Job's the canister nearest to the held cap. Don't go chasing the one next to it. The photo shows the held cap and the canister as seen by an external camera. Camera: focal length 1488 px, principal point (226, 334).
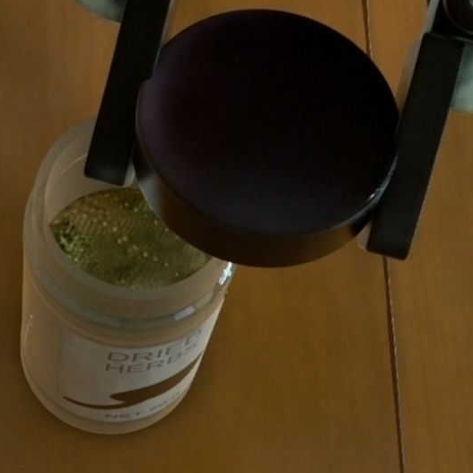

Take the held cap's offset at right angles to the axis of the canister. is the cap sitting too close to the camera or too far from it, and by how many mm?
too far from the camera, 4.6 mm
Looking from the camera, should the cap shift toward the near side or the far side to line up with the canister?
Near side
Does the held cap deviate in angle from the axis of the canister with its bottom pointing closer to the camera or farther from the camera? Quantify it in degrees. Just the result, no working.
closer, 5°
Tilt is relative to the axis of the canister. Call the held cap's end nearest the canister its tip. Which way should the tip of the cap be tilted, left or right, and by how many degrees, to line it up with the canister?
Left, 2 degrees
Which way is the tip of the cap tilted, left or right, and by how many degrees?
Right, 2 degrees
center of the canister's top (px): (138, 202)
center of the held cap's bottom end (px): (259, 154)
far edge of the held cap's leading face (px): (286, 52)
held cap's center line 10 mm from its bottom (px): (268, 122)
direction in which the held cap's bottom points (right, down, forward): [-0.13, 0.42, 0.90]
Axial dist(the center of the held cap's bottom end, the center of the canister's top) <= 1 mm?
no
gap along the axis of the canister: 2.20 cm
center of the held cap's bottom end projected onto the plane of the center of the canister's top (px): (241, 207)
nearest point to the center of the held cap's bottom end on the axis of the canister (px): (149, 148)
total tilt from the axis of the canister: 5°
